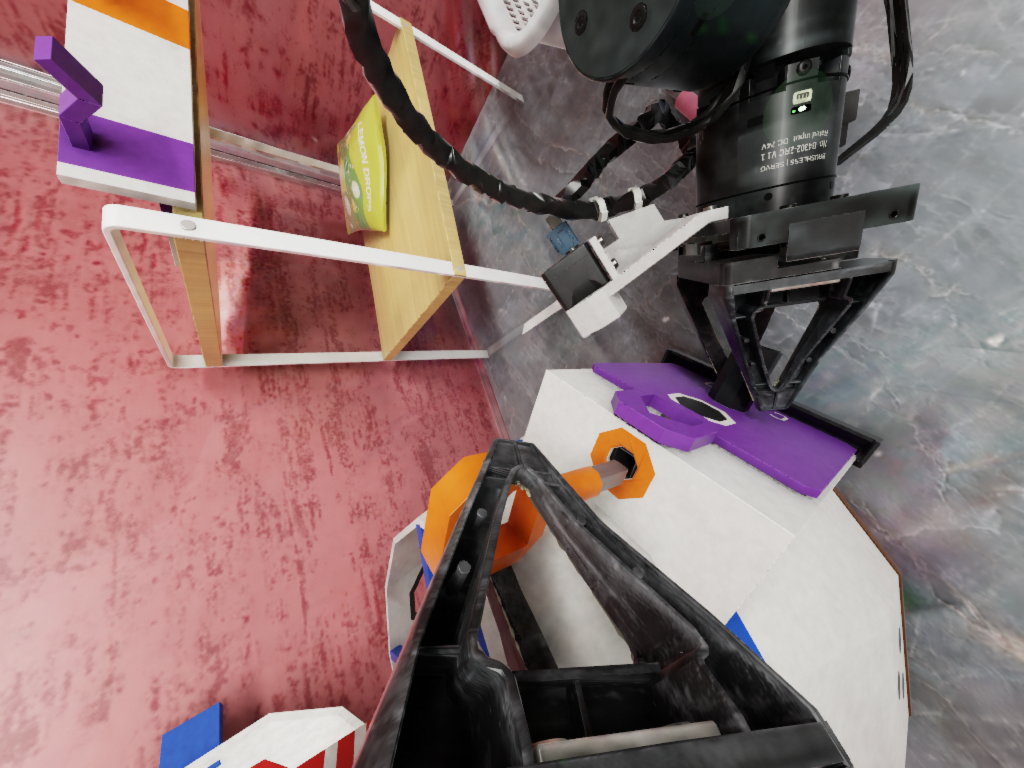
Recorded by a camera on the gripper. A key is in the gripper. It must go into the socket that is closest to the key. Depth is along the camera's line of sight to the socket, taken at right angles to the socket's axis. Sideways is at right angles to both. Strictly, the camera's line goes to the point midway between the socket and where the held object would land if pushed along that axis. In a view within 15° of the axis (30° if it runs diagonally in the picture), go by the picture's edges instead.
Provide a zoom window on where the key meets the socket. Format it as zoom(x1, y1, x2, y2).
zoom(560, 410, 660, 510)
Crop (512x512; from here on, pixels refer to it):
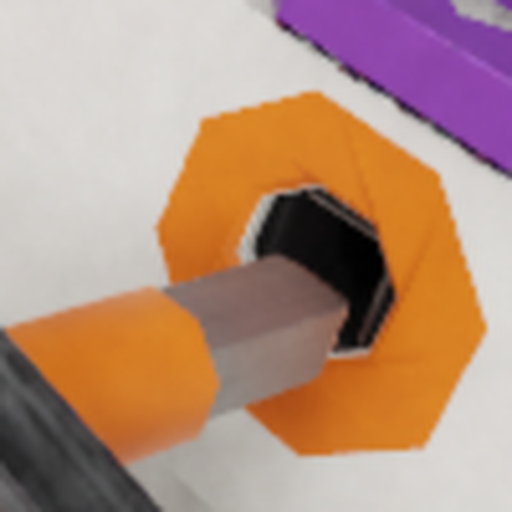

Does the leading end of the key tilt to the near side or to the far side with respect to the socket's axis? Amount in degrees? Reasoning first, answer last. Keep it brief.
Leading end at (315,309)
30 mm back along its center line: (89,386)
If it were straight, that would be at (94,387)
The difference has a component of 4.2 px to the far side
At about 9.31 px/mm, that's 4.2 / 9.31 = 0.5 mm
Its back end leans asin(0.5 / 30) = 1° that way, so its leading end points to the near side
Answer: 1 deg to the near side

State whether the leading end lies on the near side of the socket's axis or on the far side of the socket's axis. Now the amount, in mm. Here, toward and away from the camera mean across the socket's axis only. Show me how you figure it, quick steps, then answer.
Leading end at (315,309), socket at (308,274)
Gap along the axis ≈ 4.5 mm
Pushed straight in, it lands at (343,299)
Its miss has a component of 23.7 px to the near side
Scale that way ≈ 9.1 px/mm
Offset = 23.7 / 9.1 = 2.6 mm
Answer: 2.6 mm to the near side
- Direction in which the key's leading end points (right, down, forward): [0.79, -0.05, 0.62]
